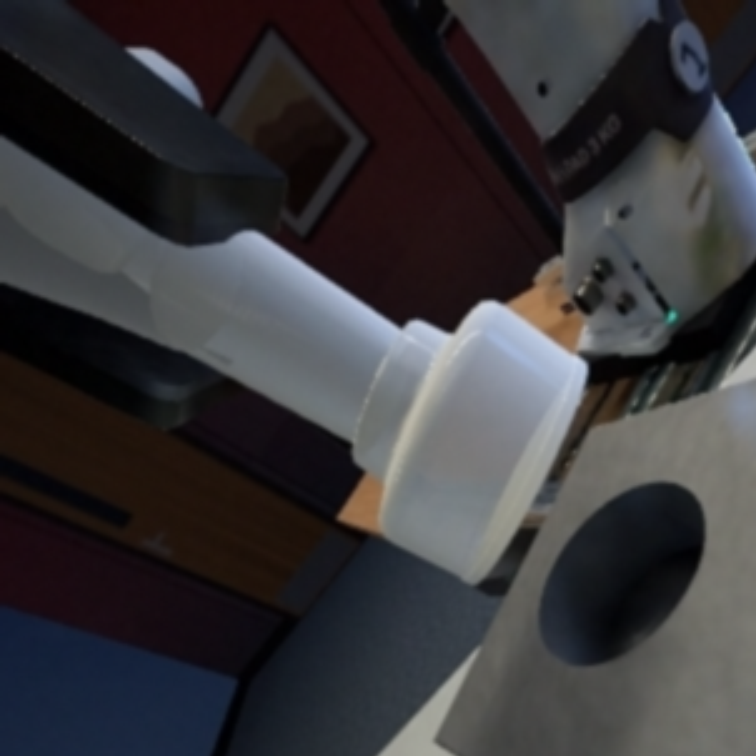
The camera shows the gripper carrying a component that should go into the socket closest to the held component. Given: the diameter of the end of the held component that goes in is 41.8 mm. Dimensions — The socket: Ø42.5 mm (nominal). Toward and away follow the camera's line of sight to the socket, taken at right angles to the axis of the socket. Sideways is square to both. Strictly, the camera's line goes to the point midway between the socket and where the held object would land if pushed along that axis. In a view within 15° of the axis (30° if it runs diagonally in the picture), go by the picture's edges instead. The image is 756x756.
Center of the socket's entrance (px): (613, 569)
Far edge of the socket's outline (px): (573, 534)
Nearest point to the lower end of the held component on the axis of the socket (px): (525, 496)
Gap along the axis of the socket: 23 mm
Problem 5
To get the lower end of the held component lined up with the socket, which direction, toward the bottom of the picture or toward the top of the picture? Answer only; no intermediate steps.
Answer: Down
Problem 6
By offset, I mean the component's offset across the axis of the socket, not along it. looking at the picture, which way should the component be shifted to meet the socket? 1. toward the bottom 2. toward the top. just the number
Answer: 1
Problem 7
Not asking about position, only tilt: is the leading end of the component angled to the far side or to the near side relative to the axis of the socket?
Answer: Near side
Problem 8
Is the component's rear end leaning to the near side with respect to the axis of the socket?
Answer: No
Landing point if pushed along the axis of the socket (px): (609, 551)
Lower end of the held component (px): (524, 477)
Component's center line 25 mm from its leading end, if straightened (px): (387, 358)
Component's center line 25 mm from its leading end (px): (373, 387)
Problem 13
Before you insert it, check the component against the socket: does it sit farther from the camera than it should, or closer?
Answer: Farther
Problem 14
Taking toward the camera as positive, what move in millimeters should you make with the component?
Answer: 5 mm
